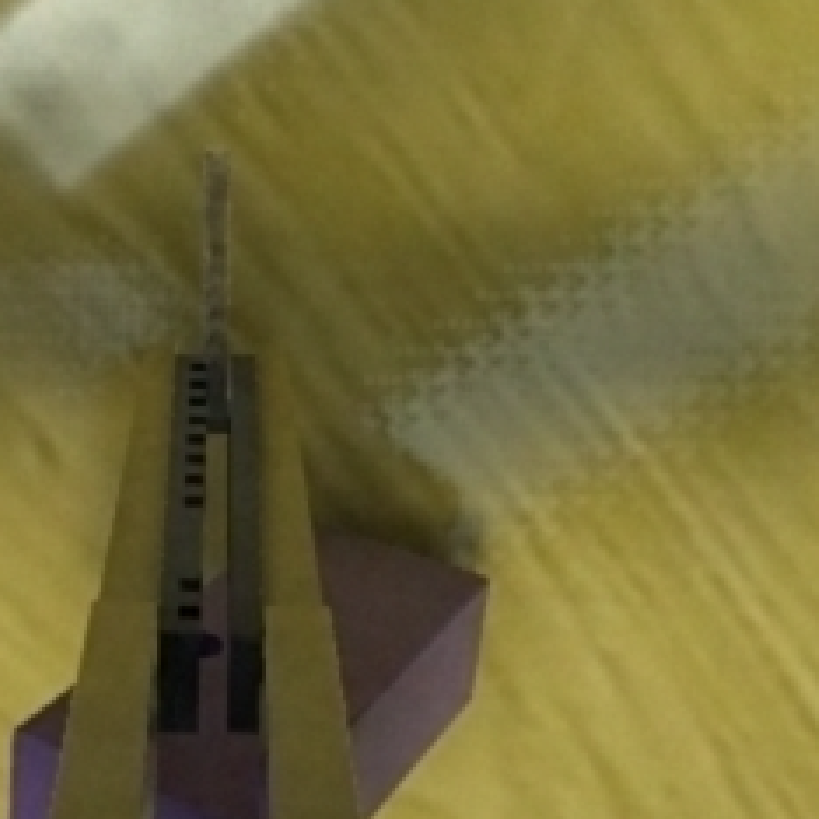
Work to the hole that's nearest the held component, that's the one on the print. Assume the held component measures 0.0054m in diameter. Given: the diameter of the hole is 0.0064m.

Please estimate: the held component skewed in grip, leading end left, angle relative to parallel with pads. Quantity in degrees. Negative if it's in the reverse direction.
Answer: 0
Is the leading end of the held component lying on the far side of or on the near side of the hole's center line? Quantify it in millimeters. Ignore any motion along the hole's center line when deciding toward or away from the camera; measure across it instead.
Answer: Far side, 4 mm
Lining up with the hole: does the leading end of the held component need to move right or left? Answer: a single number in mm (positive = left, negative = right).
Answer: 0
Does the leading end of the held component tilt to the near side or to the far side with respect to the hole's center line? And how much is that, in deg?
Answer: Far side, 7°
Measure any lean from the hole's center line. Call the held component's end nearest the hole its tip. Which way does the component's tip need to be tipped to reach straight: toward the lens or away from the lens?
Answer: Toward the lens, by 7°.
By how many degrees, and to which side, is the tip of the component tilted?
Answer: 4° to the right
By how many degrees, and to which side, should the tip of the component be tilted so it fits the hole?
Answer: 4° to the left
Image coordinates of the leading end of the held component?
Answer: (214, 427)
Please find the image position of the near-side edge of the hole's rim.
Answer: (198, 657)
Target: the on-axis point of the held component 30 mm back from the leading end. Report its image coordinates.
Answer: (216, 198)
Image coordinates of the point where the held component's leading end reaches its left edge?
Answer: (192, 427)
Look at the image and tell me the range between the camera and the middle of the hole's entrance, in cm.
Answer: 20.3 cm
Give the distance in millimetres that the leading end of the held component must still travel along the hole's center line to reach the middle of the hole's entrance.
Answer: 28 mm
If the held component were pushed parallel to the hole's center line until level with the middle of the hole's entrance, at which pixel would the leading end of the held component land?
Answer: (197, 629)
